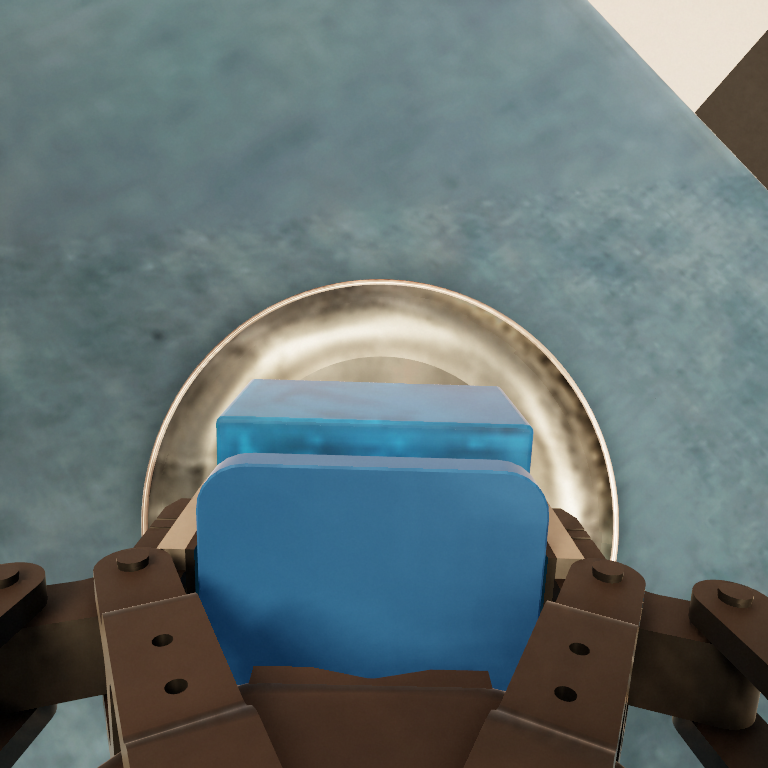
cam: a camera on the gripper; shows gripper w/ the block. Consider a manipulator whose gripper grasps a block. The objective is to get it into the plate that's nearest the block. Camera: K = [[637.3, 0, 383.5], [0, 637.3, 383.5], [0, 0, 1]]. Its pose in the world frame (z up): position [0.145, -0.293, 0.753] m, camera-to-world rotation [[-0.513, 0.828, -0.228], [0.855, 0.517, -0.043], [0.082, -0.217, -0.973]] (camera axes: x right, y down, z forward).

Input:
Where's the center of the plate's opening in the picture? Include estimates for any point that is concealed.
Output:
[387, 503]

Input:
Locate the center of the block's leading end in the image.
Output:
[372, 499]

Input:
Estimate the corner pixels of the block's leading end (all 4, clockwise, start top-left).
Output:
[249, 377], [501, 385], [484, 609], [252, 604]

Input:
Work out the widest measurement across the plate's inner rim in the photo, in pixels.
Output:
476 px

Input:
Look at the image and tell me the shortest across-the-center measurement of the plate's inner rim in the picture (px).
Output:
463 px

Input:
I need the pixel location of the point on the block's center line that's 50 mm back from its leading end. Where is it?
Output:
[370, 609]

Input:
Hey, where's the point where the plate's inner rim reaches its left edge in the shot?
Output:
[147, 502]

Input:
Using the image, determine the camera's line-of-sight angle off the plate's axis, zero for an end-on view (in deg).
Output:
5°

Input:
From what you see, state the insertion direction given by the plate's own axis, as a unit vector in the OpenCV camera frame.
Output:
[-0.08, 0.22, 0.97]

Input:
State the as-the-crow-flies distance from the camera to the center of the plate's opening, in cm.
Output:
18.6 cm

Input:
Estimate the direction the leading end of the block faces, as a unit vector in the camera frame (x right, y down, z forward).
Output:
[-0.01, -0.23, 0.97]

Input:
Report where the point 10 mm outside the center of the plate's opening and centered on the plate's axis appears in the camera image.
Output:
[390, 502]

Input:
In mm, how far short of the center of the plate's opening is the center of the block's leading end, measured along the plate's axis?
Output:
Can't tell exactly from nearly end-on: roughly 5 to 24 mm. A side view would settle it.

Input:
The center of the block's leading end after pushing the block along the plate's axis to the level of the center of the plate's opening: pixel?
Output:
[368, 501]

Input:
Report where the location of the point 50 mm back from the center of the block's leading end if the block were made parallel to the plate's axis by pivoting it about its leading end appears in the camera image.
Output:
[390, 487]

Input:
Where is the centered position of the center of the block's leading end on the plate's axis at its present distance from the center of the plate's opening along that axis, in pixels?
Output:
[393, 501]

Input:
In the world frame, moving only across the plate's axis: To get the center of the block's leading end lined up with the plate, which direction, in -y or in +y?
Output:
+y

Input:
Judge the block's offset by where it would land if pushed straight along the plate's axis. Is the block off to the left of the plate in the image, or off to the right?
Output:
It's off to the left.

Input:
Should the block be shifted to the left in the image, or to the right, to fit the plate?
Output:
It should be shifted to the right.

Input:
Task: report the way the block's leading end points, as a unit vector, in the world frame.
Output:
[-0.41, -0.17, -0.90]

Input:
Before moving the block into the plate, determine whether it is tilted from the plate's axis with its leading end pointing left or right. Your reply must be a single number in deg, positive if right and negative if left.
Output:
+4

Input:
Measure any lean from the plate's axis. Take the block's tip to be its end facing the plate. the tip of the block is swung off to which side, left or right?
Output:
right

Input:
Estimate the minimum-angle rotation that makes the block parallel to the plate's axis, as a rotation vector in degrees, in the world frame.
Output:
[10, -24, 0]

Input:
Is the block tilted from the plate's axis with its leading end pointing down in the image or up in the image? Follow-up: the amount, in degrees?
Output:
up, 26°

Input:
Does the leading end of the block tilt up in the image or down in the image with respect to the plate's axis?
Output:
up

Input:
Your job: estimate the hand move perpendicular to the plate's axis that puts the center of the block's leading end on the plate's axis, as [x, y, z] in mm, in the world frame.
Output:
[-2.4, 5.0, 0.0]
